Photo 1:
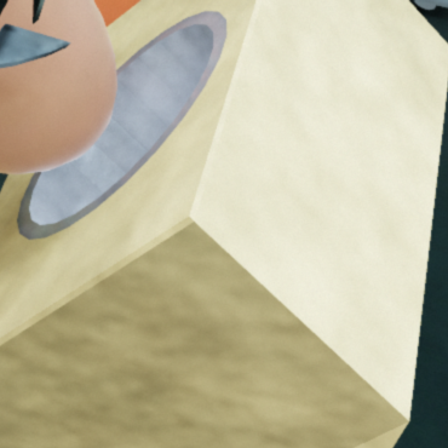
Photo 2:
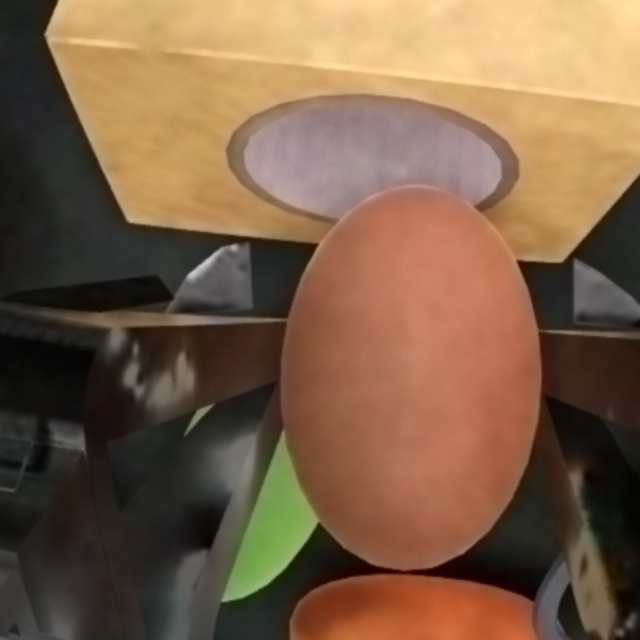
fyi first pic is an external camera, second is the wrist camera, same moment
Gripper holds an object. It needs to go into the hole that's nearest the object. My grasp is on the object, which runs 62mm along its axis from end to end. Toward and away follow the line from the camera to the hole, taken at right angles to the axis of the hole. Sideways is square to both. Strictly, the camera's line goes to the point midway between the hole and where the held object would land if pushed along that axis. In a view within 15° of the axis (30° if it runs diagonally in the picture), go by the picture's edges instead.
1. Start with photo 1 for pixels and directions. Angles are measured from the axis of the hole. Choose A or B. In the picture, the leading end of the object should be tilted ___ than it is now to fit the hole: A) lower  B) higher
A
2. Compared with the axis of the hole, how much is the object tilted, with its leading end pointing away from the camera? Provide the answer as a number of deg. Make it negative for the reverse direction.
-2
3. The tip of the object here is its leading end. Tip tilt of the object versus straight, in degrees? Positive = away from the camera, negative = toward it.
-2°
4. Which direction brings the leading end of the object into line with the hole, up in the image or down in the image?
up
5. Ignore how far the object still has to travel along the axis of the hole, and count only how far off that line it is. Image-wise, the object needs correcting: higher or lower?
Higher
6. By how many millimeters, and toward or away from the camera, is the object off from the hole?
6.8 mm toward the camera.
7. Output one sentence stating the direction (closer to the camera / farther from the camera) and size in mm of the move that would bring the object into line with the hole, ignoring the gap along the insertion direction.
Move it 6.8 mm farther from the camera.
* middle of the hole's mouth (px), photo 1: (119, 122)
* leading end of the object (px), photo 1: (97, 138)
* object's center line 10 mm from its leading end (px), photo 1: (47, 98)
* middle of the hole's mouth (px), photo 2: (372, 172)
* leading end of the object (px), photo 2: (419, 190)
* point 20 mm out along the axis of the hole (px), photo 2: (365, 283)
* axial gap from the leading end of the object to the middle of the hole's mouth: 2.8 mm
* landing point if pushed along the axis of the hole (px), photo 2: (419, 176)
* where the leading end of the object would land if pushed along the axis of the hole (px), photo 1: (110, 150)
